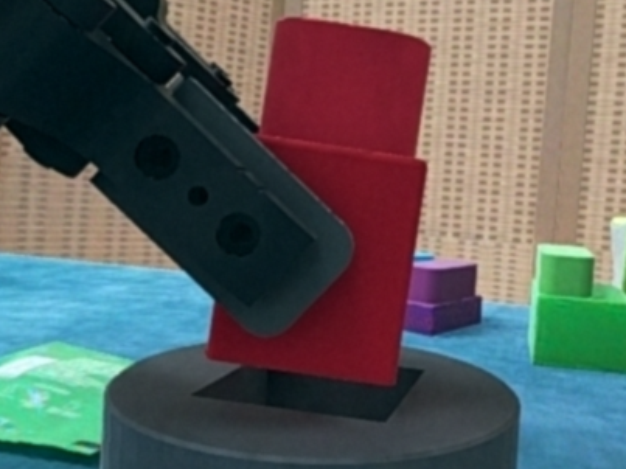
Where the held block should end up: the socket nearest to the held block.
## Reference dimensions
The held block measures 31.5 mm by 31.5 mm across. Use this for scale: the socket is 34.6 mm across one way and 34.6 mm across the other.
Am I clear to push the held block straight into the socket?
Not yet. Swing the held block's upper end 5 degrees left, pivoting on its lower end. Turn it 14 degrees clockwise, as seen from its upper end. Shift the held block 2 mm right and 3 mm farther from the camera. Then slide it straight in.
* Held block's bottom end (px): (308,352)
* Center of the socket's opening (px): (318,381)
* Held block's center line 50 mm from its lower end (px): (349,83)
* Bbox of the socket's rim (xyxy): [189, 350, 425, 422]
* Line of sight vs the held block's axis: 77 degrees
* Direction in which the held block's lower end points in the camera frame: [-0.15, 0.99, 0.01]
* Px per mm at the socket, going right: 5.3
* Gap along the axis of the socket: 6 mm
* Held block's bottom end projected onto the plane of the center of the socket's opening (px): (307,385)
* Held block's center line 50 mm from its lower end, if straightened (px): (324,79)
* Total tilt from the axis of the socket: 5 degrees
